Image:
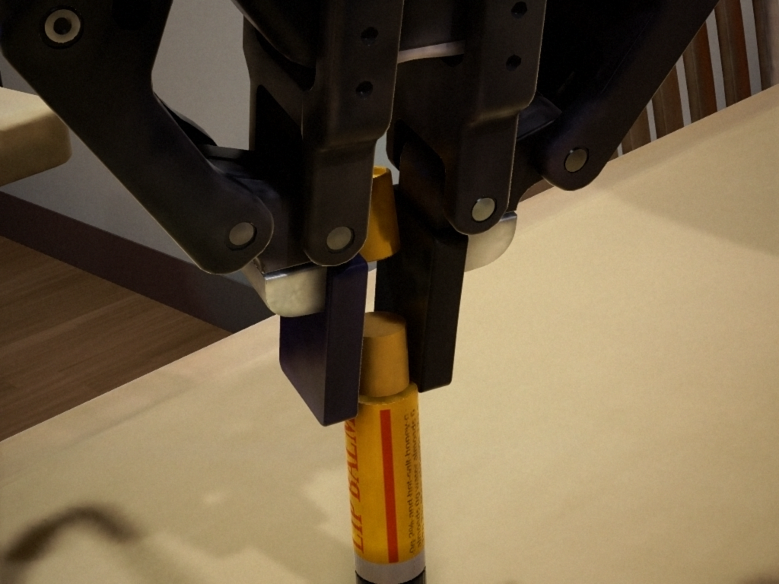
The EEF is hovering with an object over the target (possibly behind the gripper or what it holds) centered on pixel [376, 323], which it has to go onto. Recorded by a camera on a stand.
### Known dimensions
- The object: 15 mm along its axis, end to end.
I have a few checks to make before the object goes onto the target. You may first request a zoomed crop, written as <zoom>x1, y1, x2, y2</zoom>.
<zoom>270, 220, 420, 370</zoom>
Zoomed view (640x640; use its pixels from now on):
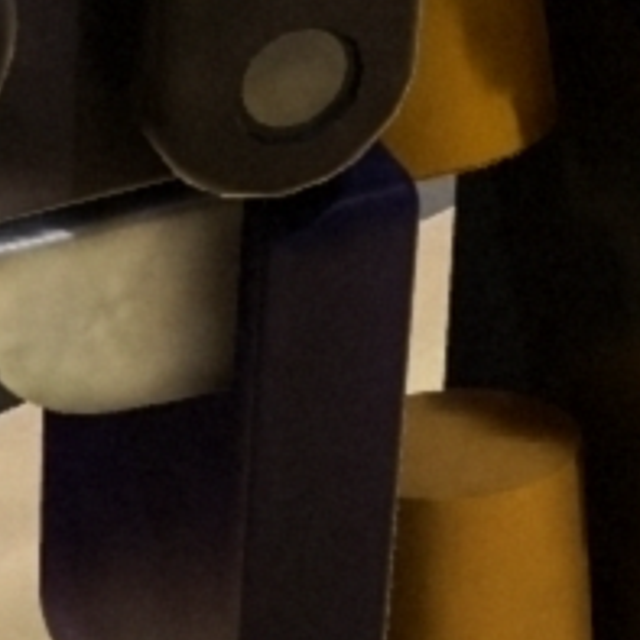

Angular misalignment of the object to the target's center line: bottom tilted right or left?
right

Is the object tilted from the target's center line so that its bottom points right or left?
right

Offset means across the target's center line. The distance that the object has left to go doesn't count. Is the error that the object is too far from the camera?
Yes

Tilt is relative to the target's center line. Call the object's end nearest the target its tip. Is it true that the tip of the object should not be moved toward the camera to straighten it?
Yes
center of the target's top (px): (452, 442)
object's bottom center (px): (387, 145)
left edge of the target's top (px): (322, 450)
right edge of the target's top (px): (582, 434)
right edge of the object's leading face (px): (559, 123)
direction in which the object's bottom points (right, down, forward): [0.12, 0.95, 0.28]
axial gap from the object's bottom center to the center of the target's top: 13.6 mm
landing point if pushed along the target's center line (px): (404, 422)
